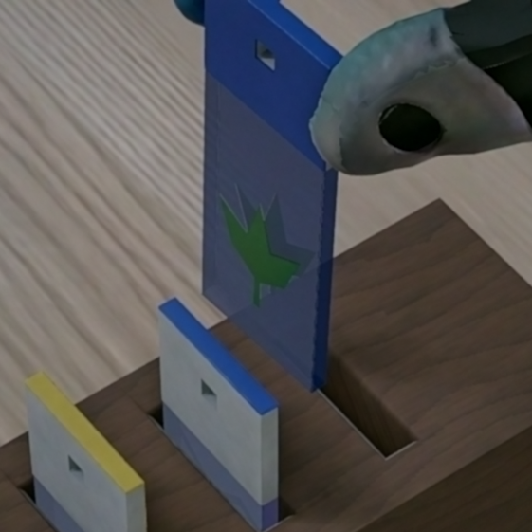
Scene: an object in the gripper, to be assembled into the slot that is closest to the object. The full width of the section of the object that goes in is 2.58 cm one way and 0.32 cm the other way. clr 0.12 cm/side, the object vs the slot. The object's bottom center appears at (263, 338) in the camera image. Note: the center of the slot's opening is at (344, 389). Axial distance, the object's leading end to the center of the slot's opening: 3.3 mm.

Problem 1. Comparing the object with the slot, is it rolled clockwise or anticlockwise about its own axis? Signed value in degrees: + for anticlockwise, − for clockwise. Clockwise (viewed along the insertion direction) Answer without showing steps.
6
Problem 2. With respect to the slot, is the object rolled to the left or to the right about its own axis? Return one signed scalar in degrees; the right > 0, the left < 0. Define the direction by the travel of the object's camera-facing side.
6
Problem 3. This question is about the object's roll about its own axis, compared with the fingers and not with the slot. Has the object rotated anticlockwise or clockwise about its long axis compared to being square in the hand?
Anticlockwise
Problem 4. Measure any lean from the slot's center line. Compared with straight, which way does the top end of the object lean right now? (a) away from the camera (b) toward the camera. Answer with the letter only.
b
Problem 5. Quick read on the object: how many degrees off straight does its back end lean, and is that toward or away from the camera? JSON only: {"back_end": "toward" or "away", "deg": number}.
{"back_end": "toward", "deg": 3}
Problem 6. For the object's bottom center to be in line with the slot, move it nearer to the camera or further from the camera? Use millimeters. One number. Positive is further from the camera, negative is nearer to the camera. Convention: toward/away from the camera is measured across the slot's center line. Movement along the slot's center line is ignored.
-7.4
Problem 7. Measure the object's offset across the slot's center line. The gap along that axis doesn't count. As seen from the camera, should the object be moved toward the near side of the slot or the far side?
near
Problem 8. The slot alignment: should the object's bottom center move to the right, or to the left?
Right
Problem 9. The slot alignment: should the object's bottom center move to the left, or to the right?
Right
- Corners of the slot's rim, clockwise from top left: (272, 342), (305, 323), (418, 438), (385, 458)
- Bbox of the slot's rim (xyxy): [272, 323, 418, 458]
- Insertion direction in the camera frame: [-0.01, 0.61, 0.79]
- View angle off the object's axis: 37 deg
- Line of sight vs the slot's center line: 39 deg
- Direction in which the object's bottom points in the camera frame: [-0.04, 0.57, 0.82]
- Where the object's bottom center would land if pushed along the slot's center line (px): (263, 352)
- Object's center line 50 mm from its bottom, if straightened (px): (261, 117)
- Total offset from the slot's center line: 14.7 mm
